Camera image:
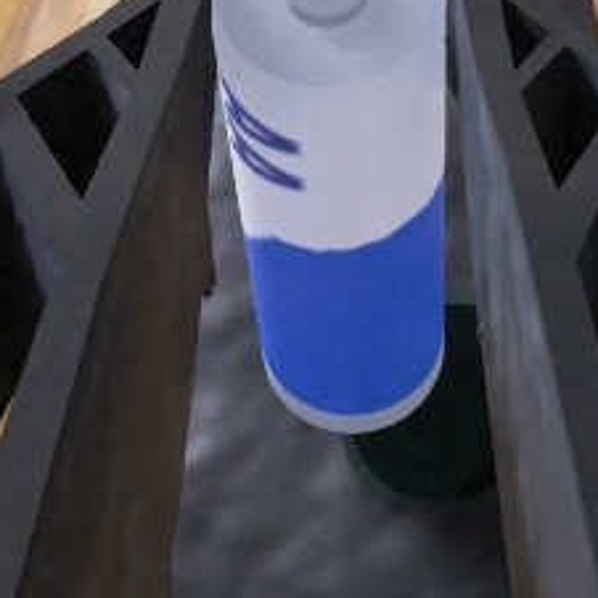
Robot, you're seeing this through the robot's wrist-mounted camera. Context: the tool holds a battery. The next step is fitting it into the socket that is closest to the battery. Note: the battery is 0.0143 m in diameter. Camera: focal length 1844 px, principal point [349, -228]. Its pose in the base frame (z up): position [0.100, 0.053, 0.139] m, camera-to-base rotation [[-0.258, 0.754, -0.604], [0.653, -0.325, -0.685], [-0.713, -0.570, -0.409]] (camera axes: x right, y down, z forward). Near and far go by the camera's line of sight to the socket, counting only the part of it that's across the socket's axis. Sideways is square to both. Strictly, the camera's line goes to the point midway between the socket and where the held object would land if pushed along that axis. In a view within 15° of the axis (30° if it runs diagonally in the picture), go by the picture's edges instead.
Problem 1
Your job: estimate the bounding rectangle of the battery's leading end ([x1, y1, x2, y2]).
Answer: [264, 268, 442, 437]
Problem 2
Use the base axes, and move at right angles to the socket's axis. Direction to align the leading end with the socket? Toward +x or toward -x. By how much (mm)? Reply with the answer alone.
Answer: 2.0 mm +x
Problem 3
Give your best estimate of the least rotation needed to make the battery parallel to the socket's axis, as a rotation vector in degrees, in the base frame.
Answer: [14, 3, -2]
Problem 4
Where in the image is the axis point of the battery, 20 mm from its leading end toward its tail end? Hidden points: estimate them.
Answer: [344, 227]
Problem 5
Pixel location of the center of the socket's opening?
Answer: [446, 398]
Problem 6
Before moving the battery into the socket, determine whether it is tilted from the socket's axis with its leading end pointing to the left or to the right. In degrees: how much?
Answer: 12° left
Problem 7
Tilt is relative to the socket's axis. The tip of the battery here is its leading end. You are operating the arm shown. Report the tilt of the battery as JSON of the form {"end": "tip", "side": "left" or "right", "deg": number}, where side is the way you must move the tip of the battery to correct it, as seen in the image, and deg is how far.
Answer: {"end": "tip", "side": "right", "deg": 12}
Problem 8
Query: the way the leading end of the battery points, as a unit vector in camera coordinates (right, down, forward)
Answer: [0.04, 0.67, 0.74]
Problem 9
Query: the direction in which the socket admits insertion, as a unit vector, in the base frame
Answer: [0.00, -0.51, -0.86]
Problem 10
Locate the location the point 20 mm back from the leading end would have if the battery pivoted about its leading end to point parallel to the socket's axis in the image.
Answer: [276, 229]
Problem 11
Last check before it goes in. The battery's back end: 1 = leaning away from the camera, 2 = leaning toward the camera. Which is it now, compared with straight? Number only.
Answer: 2
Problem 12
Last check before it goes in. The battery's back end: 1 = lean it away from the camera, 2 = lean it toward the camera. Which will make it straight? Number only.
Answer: 1
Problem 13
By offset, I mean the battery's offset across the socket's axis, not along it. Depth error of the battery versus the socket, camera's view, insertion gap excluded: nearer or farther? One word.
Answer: farther
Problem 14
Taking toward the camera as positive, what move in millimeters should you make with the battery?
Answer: 6.8 mm
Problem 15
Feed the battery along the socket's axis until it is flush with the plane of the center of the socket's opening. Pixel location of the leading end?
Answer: [361, 362]
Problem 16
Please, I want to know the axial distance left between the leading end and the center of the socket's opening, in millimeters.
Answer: 2.2
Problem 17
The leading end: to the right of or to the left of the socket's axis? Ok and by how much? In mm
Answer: 4.2 mm left
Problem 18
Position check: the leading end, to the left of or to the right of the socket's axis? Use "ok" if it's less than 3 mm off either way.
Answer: Left
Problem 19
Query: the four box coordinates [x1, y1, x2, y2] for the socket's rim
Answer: [348, 304, 546, 500]
